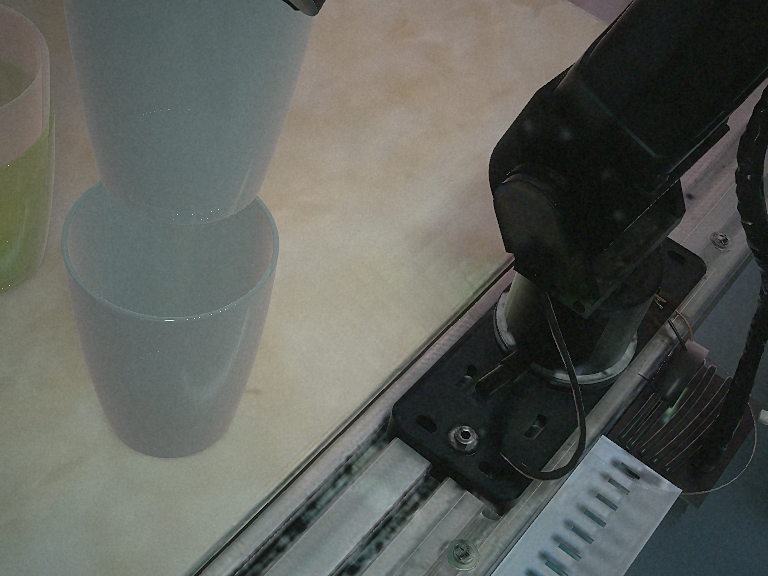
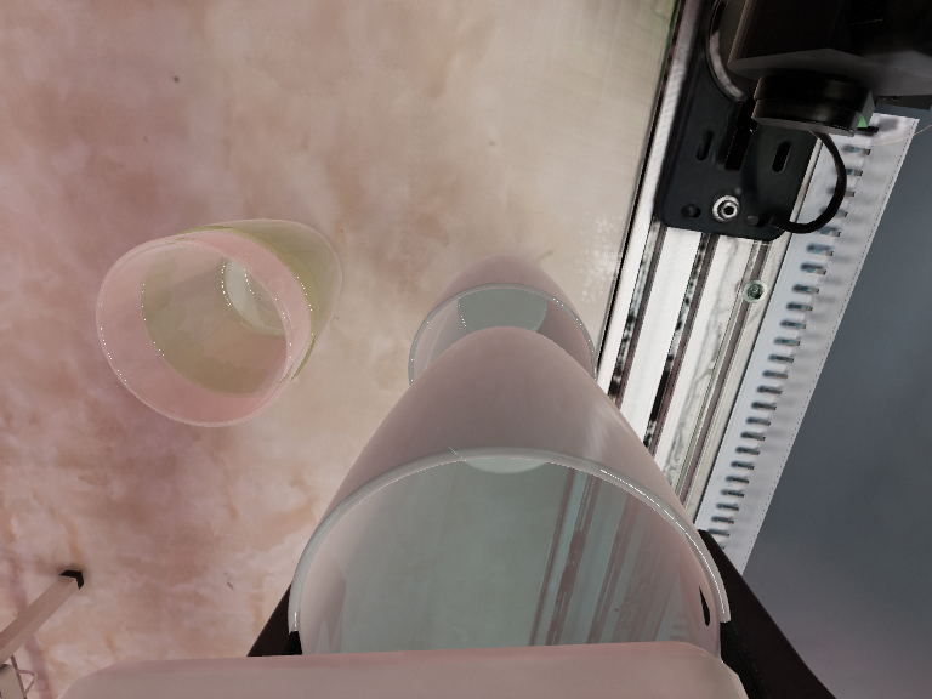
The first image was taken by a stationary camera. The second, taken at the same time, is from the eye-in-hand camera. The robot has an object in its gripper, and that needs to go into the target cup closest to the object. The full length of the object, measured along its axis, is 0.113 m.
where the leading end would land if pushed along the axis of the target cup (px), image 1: (180, 231)
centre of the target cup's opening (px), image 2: (501, 375)
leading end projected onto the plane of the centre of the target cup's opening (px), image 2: (504, 366)
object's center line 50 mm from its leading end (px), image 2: (504, 470)
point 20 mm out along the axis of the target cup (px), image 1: (172, 199)
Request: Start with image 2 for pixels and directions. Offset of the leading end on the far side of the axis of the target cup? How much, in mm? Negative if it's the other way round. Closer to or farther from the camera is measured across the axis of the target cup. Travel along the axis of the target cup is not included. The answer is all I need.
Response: -3.9
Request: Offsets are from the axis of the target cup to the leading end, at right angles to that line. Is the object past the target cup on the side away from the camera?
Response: No
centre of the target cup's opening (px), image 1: (172, 236)
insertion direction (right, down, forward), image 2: [0.06, -0.36, 0.93]
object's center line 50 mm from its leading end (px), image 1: (188, 52)
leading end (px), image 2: (504, 401)
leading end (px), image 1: (182, 168)
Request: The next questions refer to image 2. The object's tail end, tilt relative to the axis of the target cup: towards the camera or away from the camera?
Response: towards
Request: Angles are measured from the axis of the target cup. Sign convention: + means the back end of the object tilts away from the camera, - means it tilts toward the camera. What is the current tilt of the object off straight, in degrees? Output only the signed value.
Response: -3
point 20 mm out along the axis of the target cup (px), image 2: (501, 395)
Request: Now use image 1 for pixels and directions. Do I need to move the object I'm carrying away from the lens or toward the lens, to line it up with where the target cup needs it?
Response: I need to move it toward the lens.
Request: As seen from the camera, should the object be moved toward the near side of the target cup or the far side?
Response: near
